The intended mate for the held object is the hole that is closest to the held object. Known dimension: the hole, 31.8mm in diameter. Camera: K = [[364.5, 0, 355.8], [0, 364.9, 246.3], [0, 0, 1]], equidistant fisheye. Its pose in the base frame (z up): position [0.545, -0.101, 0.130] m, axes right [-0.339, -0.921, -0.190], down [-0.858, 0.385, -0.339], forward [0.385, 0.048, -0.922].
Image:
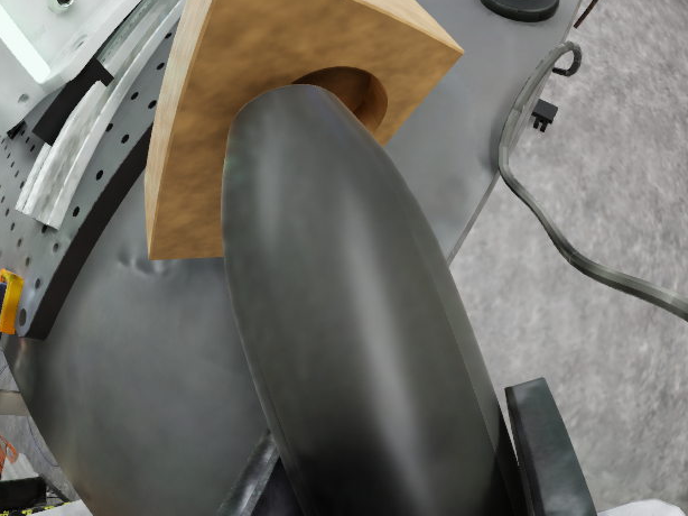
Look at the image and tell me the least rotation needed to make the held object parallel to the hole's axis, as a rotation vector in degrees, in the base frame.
[0, 8, 2]
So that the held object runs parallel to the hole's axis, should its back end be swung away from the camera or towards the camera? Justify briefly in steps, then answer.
If it were straight, the held object would be seen about 45° from end-on
It's seen about 53° from end-on
Its back end leans 53 - 45 = 8° away from the camera, so its leading end points towards the camera
Answer: towards
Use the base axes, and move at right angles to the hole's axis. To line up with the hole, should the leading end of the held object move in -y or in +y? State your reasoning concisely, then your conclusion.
Move right ≈ 9.2 mm, along [0.00, -1.00, -0.05]
Move away from the camera ≈ 9.6 mm, along [0.00, 0.05, -1.00]
y: 9.2 × -1.0 + 9.6 × 0.05 = -8.7 mm
Answer: -y
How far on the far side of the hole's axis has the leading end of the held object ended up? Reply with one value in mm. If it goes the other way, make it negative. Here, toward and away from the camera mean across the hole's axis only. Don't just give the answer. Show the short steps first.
Leading end at [284, 120], hole at [327, 119]
Gap along the axis ≈ 4.5 mm
Pushed straight in, it lands at [280, 107]
Its miss has a component of 28.3 px towards the camera
Scale that way ≈ 2.95 px/mm
Offset = 28.3 / 2.95 = 9.6 mm
Answer: -9.6
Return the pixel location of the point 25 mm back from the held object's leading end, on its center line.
[317, 223]
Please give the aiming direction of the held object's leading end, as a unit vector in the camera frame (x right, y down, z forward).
[-0.33, -0.91, 0.25]
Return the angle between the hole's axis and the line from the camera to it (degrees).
47
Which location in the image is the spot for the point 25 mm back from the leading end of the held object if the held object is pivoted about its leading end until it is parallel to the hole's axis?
[317, 214]
